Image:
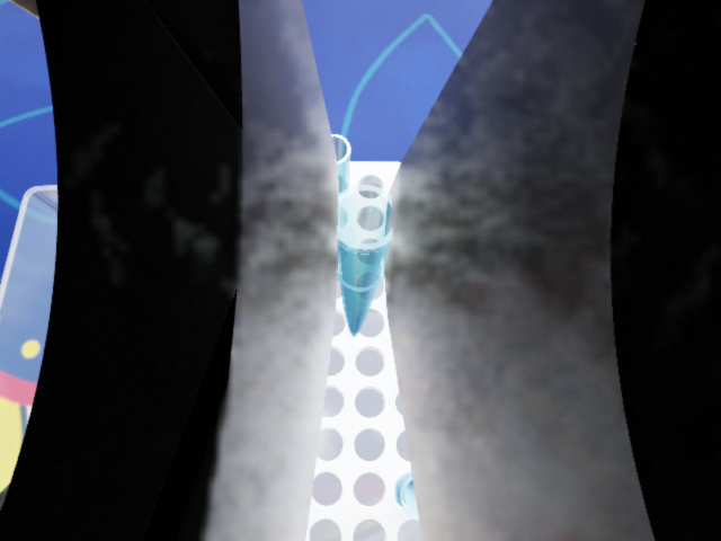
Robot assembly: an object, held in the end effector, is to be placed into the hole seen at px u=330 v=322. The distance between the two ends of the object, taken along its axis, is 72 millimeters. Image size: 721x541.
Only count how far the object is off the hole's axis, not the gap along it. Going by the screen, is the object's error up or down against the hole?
The error is down on the screen.

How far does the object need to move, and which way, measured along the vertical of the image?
4.0 mm toward the top

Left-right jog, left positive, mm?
6.3 mm

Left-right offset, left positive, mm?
-6.3 mm
